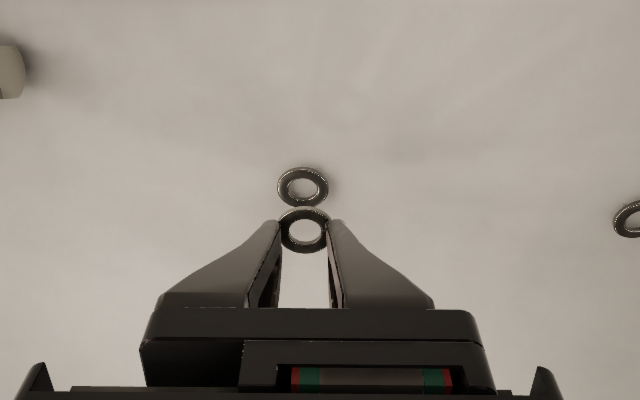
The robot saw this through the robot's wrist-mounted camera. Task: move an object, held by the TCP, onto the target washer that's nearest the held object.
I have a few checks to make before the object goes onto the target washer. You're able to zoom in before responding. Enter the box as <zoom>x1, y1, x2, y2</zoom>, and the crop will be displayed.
<zoom>210, 100, 380, 270</zoom>
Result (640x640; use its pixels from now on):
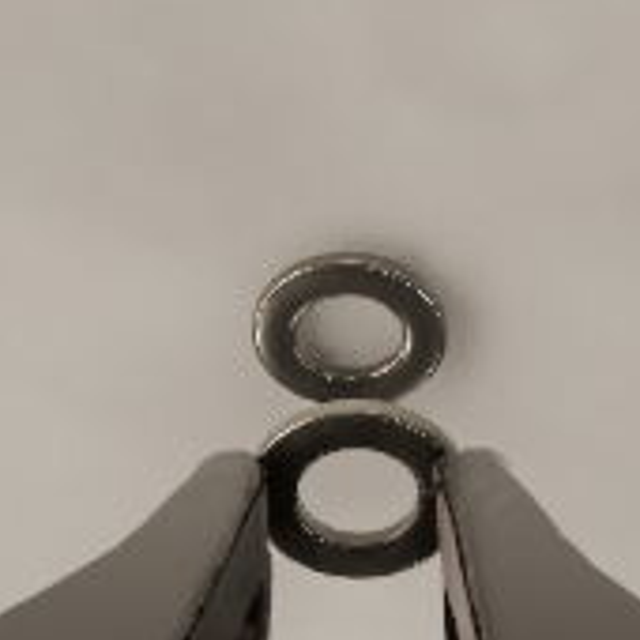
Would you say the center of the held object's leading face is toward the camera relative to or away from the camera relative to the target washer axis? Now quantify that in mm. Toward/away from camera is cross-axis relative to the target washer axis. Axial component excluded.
Toward, 6.3 mm
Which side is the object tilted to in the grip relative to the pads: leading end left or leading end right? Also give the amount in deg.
Hard to tell from this view: probably between 19.0 deg left and 20.0 deg right. I'd look again from closer, or from another side.
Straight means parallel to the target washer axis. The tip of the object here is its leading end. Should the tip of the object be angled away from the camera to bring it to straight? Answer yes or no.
no
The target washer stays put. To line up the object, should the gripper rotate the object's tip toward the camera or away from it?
Rotate the tip 5.7° toward the camera.
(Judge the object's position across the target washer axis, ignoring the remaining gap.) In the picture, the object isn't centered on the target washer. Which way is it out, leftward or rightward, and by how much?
Rightward, 1.5 mm
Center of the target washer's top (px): (349, 339)
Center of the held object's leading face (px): (358, 485)
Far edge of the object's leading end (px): (354, 567)
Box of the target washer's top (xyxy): [251, 263, 447, 410]
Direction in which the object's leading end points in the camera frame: [0.00, -0.60, 0.80]
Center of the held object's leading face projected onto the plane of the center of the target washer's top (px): (367, 291)
